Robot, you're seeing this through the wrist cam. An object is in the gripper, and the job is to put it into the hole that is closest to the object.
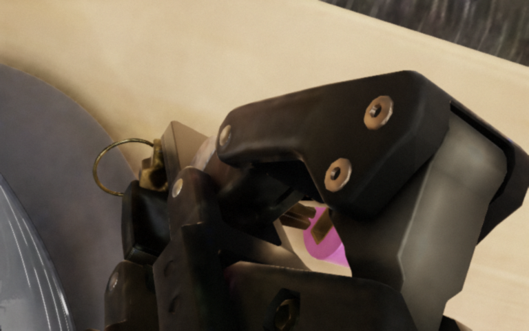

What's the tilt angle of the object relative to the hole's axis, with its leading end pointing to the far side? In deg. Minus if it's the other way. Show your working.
Leading end at (310, 217)
50 mm back along its center line: (189, 177)
If it were straight, that would be at (189, 177)
The difference has a component of 0.6 px to the far side
At about 1.08 px/mm, that's 0.6 / 1.08 = 0.6 mm
Its tail end leans asin(0.6 / 50) = 1° that way, so its leading end points to the near side
Final answer: -1
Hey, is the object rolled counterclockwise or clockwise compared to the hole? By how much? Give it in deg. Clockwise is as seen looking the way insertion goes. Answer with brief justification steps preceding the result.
Across its leading end, its midline runs from (304, 226) to (317, 208)
Matched to the hole, that would run from (304, 226) to (317, 207)
So it's rolled about 2° clockwise
Final answer: Clockwise, 2°
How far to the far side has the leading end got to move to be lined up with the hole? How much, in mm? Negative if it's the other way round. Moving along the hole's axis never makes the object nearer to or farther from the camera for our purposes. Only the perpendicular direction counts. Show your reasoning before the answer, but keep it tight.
Leading end at (310, 217), hole at (325, 222)
Gap along the axis ≈ 8.9 mm
Pushed straight in, it lands at (329, 223)
Its miss has a component of 3.9 px to the near side
Scale that way ≈ 1.57 px/mm
Offset = 3.9 / 1.57 = 2.5 mm
Final answer: 2.5
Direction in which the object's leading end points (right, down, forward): [0.83, 0.31, 0.46]
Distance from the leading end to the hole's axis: 2.5 mm
